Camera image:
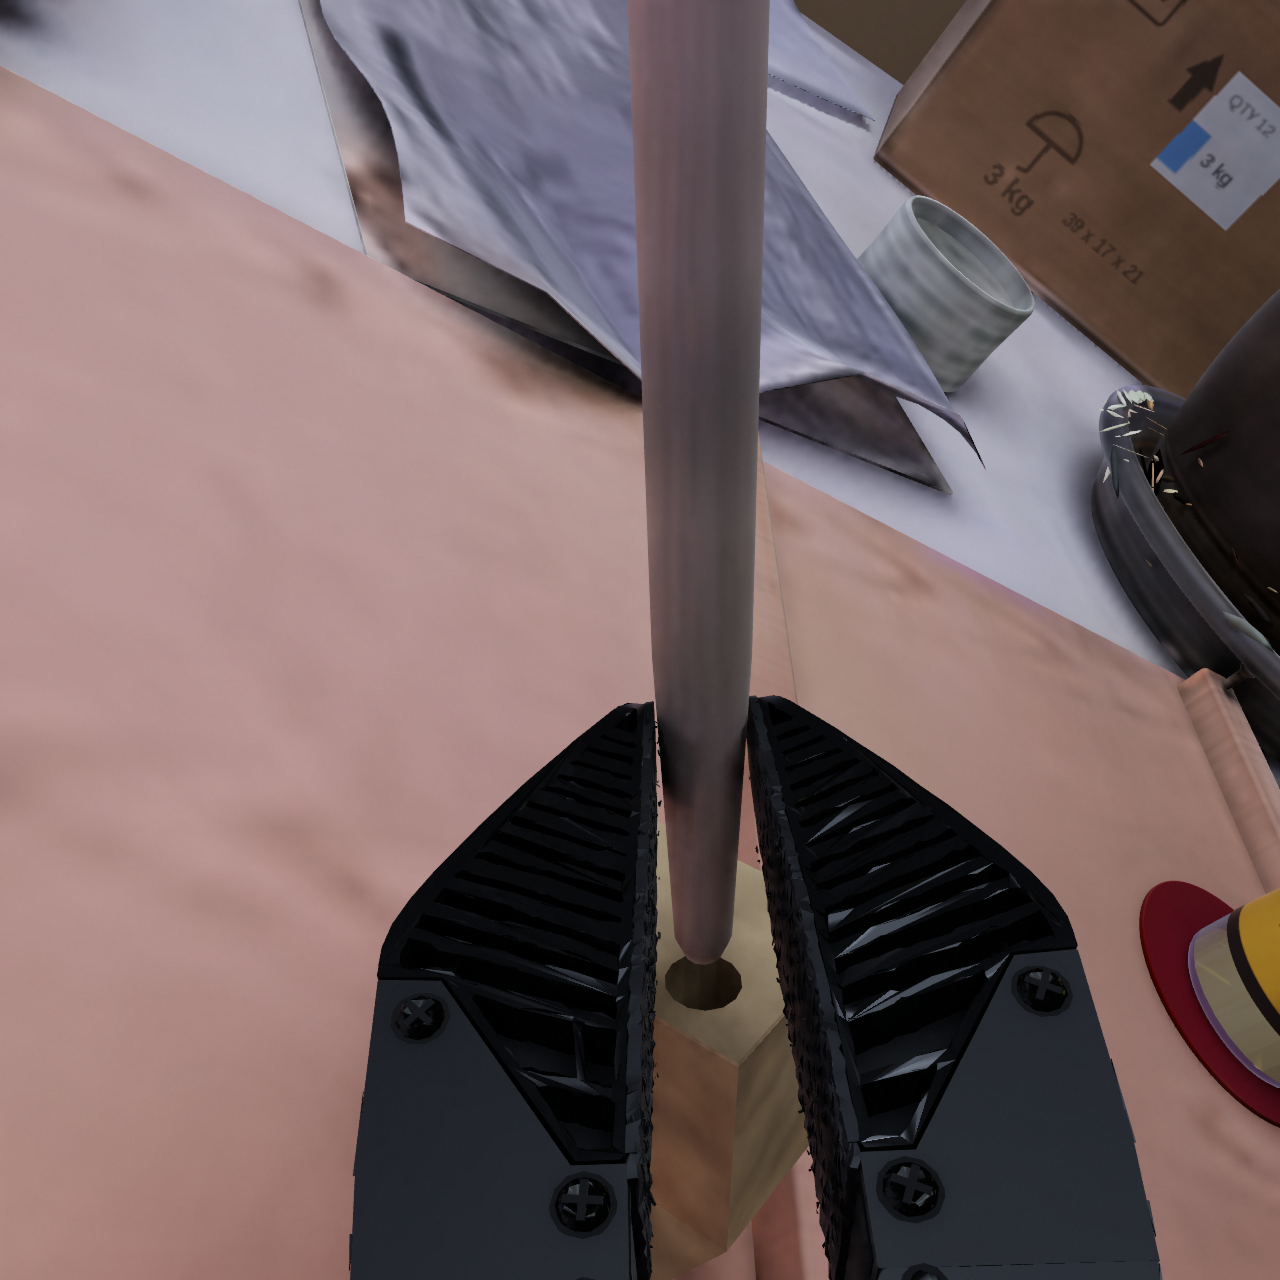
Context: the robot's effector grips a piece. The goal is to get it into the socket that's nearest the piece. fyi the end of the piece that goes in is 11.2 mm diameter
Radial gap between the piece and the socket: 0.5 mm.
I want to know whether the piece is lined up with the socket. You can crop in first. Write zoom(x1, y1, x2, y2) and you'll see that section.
zoom(450, 730, 820, 1100)
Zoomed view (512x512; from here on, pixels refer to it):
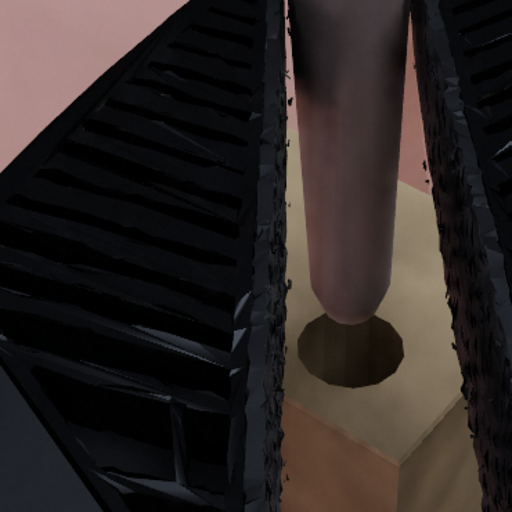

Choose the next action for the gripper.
Swing the piece's back end 9° away from the camera, pivoting on its leading end. Then guide it straight in.

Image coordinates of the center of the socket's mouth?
(350, 347)

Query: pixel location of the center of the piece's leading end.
(350, 301)

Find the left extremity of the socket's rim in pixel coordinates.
(296, 344)

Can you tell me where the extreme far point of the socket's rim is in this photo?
(352, 309)

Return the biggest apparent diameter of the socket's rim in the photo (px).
107

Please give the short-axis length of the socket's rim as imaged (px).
77

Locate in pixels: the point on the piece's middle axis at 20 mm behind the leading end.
(349, 179)

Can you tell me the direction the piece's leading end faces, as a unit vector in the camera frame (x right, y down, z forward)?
[0.03, 0.78, 0.62]

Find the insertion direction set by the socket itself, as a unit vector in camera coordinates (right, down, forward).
[-0.01, 0.87, 0.50]

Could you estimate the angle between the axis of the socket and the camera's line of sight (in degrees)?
45

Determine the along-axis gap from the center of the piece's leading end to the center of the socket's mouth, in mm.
6.8

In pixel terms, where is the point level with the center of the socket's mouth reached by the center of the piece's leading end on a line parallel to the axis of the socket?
(348, 346)
